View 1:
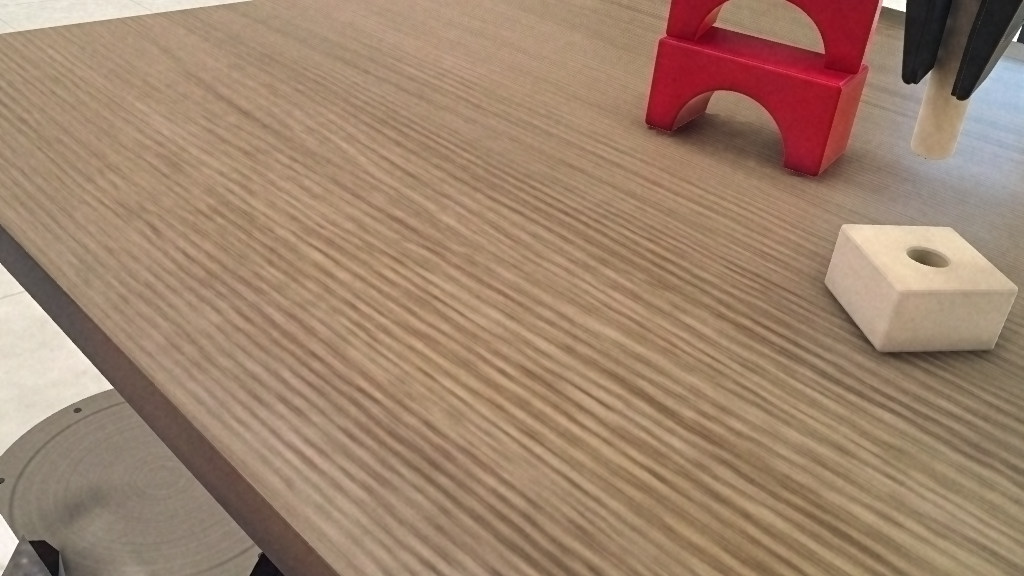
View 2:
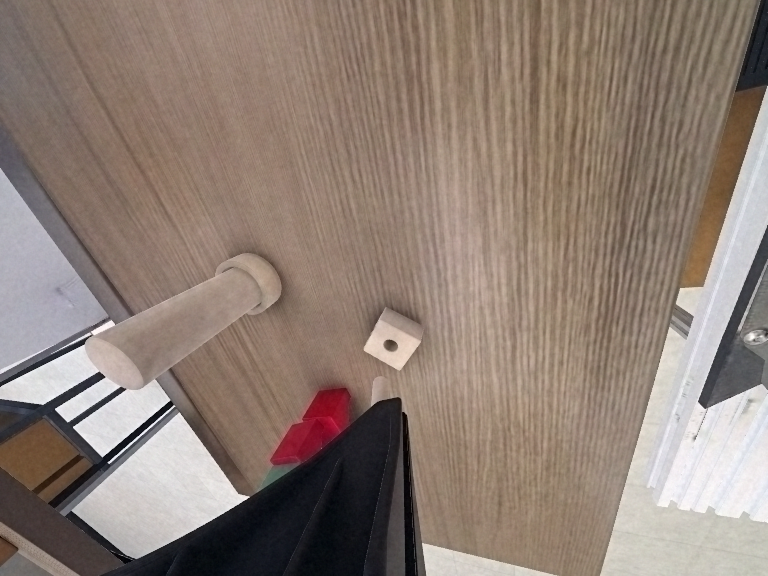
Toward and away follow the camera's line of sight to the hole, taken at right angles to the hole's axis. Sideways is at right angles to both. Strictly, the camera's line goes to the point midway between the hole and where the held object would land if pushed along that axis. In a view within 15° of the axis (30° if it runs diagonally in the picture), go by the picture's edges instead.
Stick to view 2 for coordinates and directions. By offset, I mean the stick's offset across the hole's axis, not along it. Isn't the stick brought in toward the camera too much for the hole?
No
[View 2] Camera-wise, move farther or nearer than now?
Nearer
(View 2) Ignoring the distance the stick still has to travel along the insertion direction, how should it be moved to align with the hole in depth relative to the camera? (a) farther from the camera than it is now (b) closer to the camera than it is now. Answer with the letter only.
b
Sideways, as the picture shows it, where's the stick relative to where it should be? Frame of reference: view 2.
Too far right
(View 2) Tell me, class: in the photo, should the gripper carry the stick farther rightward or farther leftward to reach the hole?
It should carry it farther leftward.
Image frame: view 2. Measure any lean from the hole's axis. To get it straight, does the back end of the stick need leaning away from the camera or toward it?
Away from the camera
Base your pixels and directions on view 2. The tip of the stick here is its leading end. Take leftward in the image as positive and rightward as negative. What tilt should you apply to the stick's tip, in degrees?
-12°
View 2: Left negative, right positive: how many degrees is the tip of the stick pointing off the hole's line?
-12°
